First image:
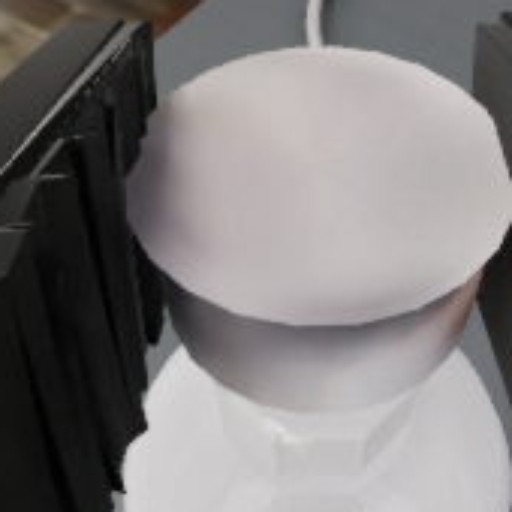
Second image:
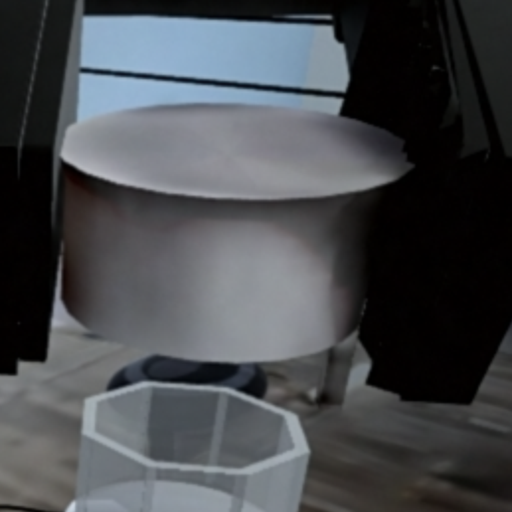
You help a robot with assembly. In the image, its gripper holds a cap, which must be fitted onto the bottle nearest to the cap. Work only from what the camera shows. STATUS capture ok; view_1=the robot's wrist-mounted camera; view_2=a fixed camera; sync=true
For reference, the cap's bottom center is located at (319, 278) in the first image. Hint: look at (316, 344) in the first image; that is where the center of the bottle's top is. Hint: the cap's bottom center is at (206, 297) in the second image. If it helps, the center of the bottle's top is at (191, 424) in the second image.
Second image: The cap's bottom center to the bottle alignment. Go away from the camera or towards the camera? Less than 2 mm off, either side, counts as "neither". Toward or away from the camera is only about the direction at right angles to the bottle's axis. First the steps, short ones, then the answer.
The second image: bottom at (206, 297), bottle at (191, 424)
The first image: bottom at (319, 278), bottle at (316, 344)
Let g be the gap along the axis, d the offset away from the second image's camera, and s the offset to the right in the second image
s ≈ -0.4 mm
In the second image it looks 13.8 mm out along the axis: 0.92 g + 0.4 d = 13.8
In the first image it looks 6.7 mm out along the axis: 0.46 g - 0.89 d + 0.08 s = 6.7
Solving: g = 14.9 mm, d = 0.2 mm
So: neither
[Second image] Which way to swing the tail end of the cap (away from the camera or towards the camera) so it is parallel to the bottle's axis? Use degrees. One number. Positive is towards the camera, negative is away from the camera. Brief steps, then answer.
Bottom at (206, 297)
10 mm back along its center line: (219, 208)
If it were straight, that would be at (219, 205)
The difference has a component of 2.1 px towards the camera
At about 2.11 px/mm, that's 2.1 / 2.11 = 1.0 mm
Its tail end leans asin(1.0 / 10) = 6° that way, so its bottom points away from the camera
So: -6
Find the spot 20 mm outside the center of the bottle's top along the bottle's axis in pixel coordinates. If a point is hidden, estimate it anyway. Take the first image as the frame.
(315, 249)
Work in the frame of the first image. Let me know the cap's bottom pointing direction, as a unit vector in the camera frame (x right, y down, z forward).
[0.04, 0.68, 0.73]
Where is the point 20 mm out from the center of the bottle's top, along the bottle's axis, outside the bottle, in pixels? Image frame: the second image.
(216, 253)
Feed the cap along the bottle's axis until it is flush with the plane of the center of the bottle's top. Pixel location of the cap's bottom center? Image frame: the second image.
(187, 423)
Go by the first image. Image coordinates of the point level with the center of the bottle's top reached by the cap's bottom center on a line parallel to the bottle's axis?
(319, 345)
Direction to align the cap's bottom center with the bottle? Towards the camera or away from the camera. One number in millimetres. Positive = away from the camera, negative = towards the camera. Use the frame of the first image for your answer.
+0.1
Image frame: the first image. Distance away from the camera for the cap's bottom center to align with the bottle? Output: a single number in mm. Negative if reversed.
+0.1
